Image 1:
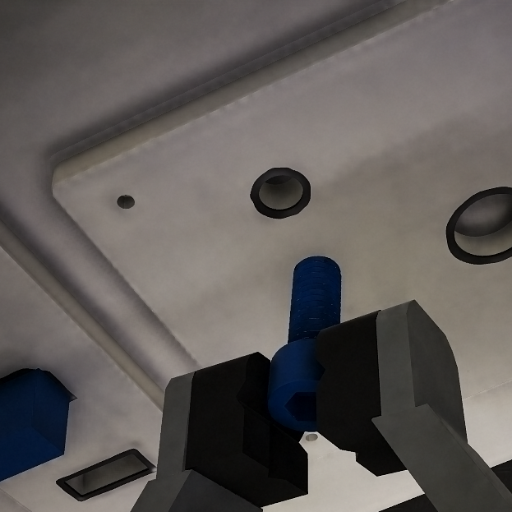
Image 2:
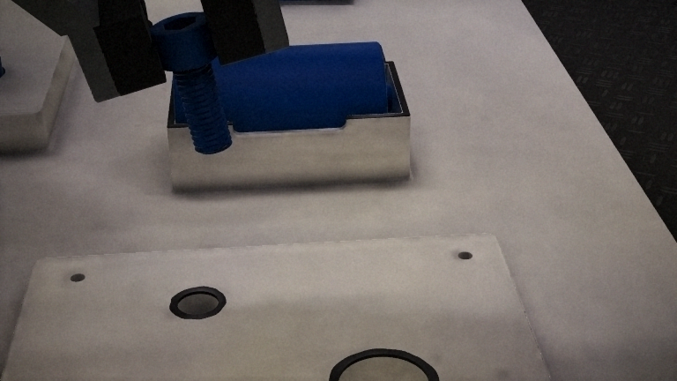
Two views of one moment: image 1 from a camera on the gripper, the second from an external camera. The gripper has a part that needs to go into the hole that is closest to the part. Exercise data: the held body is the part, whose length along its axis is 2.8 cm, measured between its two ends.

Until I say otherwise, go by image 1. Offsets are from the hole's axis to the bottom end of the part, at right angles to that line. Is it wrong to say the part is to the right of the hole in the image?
No

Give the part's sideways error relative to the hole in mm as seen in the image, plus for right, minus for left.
+3.8 mm

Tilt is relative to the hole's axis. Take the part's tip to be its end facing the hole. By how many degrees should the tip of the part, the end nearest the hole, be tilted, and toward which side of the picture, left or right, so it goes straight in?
10.3° to the left

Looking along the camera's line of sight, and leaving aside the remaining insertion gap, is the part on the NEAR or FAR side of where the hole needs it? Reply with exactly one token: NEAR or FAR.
NEAR

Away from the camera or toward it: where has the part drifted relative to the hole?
Toward it

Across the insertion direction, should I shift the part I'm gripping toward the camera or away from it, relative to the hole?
I should shift it away from the camera.
